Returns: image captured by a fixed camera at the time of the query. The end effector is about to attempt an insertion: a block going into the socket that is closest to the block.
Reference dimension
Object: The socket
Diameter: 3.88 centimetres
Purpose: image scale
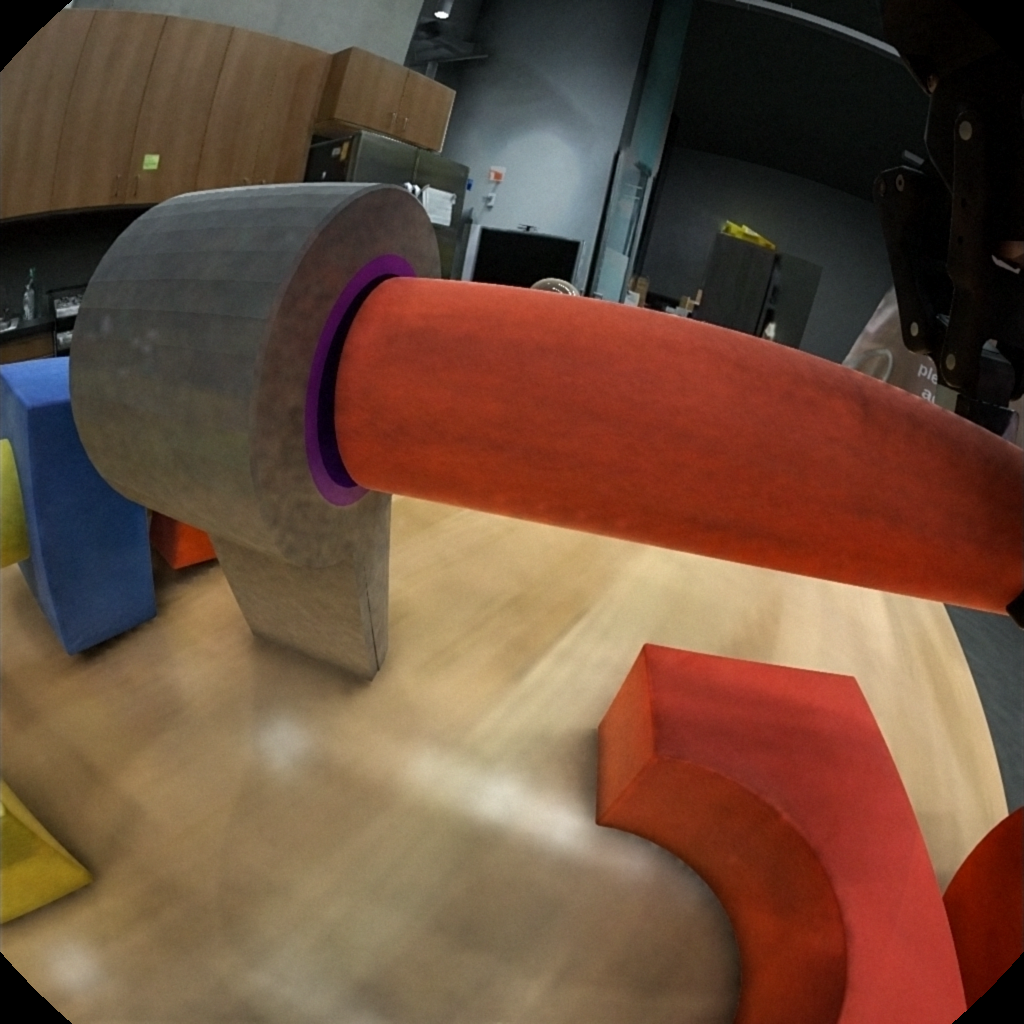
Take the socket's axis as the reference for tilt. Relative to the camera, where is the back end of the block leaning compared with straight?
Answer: Toward the camera

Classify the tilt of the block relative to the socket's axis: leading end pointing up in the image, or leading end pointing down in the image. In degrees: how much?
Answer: Down, 4.1 deg

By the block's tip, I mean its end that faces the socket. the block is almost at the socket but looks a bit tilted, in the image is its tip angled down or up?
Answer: its tip is angled down.

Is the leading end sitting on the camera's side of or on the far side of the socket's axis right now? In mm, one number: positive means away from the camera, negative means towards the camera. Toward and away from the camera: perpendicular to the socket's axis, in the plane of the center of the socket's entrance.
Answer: 0.2
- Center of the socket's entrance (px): (375, 381)
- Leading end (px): (388, 383)
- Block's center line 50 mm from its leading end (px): (679, 434)
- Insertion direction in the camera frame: [-0.97, -0.26, 0.05]
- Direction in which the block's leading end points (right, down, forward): [-0.98, -0.19, 0.10]
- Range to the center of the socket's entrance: 8.4 cm
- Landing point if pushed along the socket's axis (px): (376, 381)
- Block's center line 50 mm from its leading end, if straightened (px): (671, 454)
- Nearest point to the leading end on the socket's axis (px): (387, 384)
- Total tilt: 4.7 deg
